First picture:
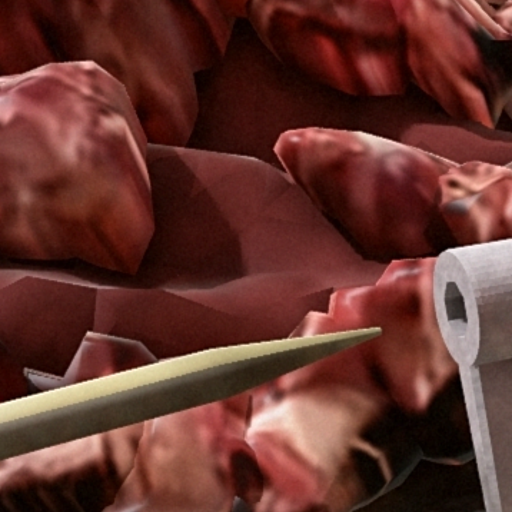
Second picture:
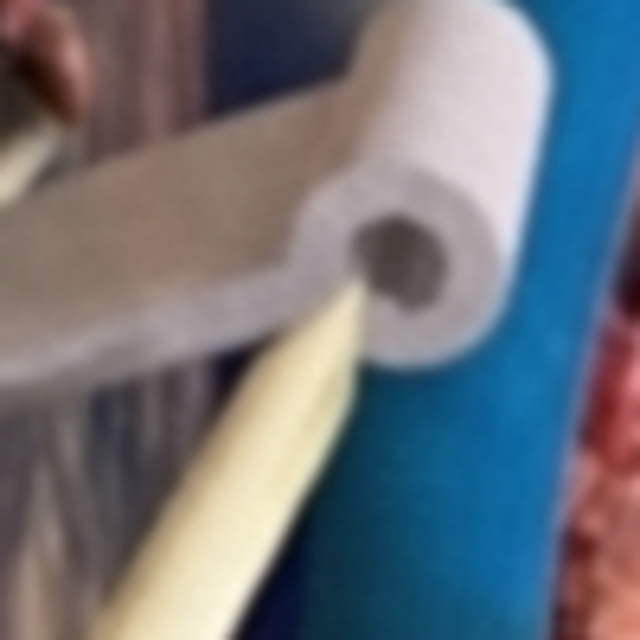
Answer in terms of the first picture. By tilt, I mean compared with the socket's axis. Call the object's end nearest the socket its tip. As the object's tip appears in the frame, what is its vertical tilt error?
Tip tilted up
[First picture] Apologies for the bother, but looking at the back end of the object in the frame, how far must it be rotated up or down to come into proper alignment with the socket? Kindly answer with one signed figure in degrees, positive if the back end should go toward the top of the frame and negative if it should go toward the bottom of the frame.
+4°
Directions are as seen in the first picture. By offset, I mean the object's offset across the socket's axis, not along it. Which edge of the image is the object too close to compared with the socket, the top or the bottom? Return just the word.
bottom
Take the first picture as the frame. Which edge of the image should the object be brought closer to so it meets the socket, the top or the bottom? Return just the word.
top
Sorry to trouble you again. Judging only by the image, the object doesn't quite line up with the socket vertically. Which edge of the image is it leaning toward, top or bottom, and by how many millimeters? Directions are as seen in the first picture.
Bottom, 1 mm
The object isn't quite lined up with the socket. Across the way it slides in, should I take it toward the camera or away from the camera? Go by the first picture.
toward
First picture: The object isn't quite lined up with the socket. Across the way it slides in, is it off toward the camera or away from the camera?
away
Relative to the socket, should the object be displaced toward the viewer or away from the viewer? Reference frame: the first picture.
Toward the viewer
